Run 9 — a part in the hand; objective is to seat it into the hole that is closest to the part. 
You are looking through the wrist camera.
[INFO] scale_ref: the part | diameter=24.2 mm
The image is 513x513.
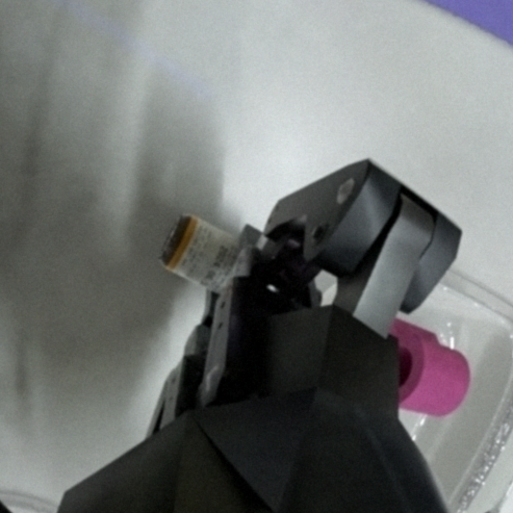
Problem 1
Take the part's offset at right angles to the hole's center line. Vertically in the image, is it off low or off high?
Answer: High
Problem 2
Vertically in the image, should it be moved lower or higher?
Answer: Lower
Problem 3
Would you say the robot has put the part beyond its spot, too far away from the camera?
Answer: No
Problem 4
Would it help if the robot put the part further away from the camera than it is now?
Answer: Yes
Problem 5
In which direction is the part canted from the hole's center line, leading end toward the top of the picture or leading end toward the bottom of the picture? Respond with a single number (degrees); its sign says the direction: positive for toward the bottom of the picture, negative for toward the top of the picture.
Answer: +4.7
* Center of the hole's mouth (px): (396, 368)
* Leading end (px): (310, 307)
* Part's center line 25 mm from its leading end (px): (263, 284)
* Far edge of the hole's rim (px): (383, 363)
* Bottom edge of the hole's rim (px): (388, 389)
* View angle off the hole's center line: 50.0 degrees
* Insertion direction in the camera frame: [0.89, 0.37, 0.27]
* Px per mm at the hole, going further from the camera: 1.1
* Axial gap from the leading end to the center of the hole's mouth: 69 mm
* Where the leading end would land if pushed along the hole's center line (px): (418, 347)
